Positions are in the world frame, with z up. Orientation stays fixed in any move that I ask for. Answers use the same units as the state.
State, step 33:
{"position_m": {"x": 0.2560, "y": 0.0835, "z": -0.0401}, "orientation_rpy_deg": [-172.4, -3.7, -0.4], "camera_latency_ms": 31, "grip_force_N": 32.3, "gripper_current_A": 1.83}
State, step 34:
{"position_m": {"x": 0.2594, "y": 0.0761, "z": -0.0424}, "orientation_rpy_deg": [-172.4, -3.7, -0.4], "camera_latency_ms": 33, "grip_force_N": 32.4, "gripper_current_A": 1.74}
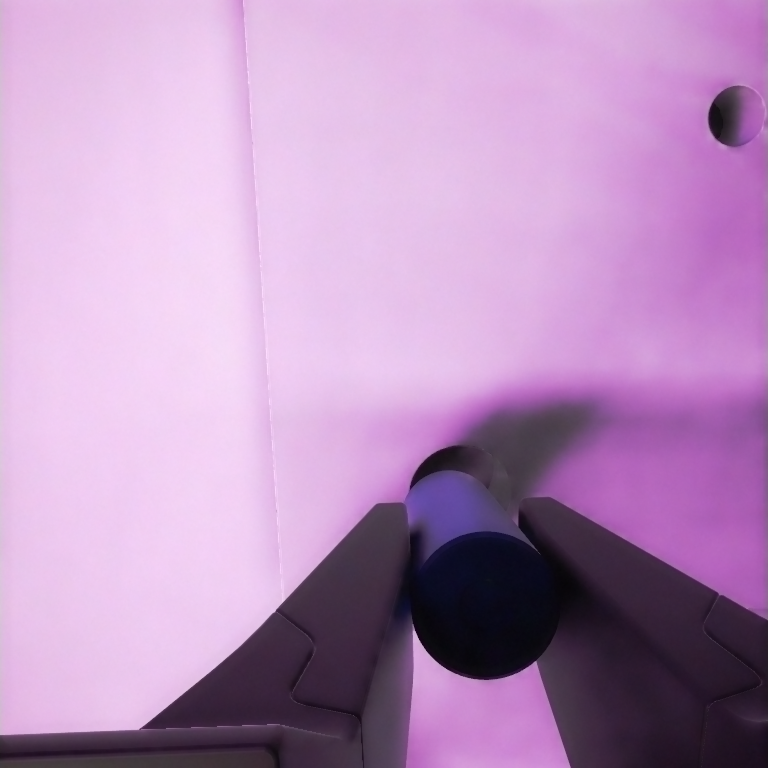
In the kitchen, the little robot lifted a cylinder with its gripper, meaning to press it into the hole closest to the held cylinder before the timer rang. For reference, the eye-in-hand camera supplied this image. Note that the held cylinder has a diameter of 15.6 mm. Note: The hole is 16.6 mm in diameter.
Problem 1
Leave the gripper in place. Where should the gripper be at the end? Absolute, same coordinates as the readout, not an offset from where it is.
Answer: {"x": 0.2594, "y": 0.0761, "z": -0.0424}
